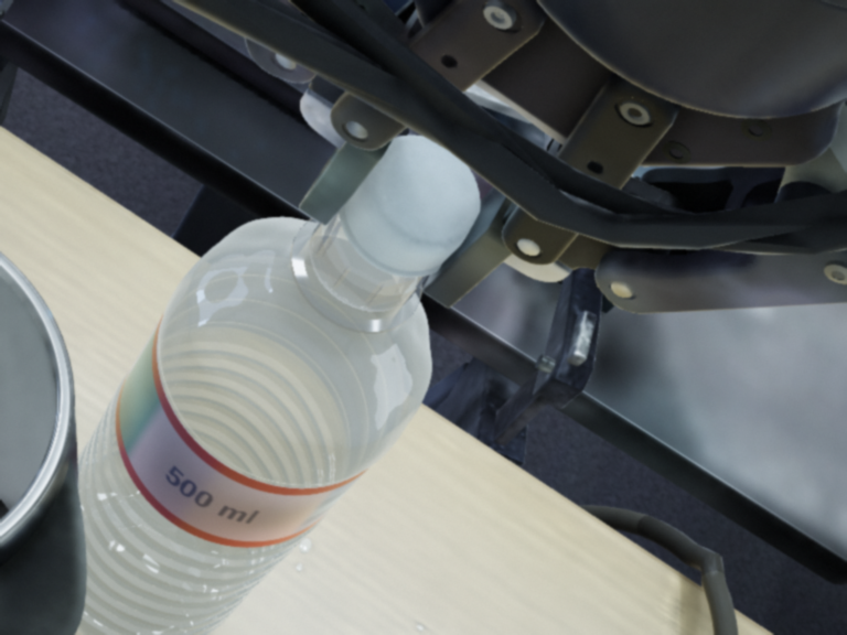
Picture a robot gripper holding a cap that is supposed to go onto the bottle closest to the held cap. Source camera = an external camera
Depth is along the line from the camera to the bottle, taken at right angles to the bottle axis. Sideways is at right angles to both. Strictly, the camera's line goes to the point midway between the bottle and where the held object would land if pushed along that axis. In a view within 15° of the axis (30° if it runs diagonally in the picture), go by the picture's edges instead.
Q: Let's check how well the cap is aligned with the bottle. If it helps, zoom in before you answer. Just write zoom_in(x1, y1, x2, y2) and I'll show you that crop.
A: zoom_in(200, 90, 450, 340)
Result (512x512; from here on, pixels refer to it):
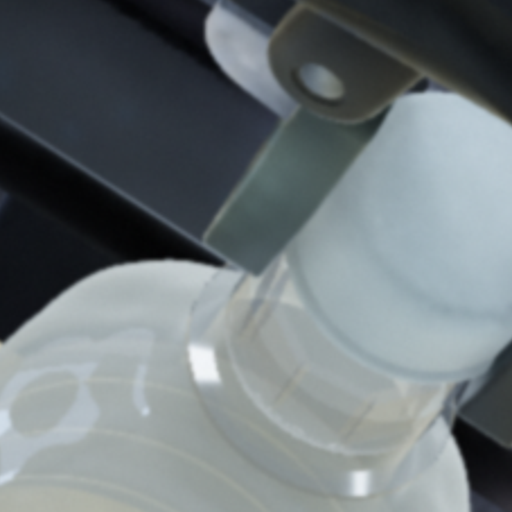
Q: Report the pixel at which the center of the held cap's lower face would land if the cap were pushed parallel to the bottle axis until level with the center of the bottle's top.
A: (399, 274)
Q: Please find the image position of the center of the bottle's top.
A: (365, 313)
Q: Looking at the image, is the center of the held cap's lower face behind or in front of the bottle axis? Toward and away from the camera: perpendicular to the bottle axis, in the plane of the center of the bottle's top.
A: Behind
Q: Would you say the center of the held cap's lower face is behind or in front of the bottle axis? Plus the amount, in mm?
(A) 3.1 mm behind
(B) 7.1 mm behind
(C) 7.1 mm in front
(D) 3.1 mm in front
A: B
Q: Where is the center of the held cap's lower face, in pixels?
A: (414, 254)
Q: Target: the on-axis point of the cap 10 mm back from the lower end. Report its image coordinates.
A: (449, 217)
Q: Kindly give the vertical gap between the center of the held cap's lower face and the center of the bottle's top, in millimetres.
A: 4.0 mm
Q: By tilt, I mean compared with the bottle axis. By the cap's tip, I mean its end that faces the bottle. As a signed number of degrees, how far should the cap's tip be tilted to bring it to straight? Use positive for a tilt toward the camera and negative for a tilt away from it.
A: +11°
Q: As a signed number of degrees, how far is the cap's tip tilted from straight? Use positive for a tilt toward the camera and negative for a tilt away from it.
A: -11°
